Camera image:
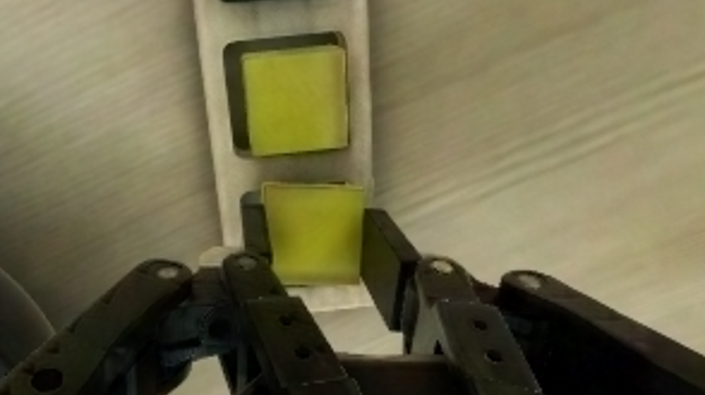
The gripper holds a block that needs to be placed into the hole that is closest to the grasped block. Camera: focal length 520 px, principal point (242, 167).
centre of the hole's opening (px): (299, 238)
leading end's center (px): (307, 230)
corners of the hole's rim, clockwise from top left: (238, 192), (352, 180), (356, 280), (249, 292)
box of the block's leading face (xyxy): [257, 182, 356, 278]
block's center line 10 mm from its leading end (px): (312, 236)
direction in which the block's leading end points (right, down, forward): [-0.04, -0.05, 1.00]
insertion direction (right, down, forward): [-0.04, -0.29, 0.96]
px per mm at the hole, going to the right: 2.8
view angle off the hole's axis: 26°
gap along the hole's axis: 7 mm
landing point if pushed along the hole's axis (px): (304, 222)
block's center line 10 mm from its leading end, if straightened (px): (311, 243)
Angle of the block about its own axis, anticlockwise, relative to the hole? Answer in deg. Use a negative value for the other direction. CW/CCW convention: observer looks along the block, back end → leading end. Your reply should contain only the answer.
-9
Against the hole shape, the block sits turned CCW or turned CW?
CW
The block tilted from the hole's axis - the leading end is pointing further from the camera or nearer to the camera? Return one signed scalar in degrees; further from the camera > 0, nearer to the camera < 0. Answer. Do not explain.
13
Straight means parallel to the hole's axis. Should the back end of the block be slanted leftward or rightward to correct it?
It should be slanted leftward.
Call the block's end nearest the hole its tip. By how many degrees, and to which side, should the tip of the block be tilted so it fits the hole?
5° to the right
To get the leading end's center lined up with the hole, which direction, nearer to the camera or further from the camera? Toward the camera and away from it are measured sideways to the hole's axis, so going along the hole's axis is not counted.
further
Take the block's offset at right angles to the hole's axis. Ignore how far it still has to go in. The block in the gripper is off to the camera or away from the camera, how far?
To the camera, 5 mm.
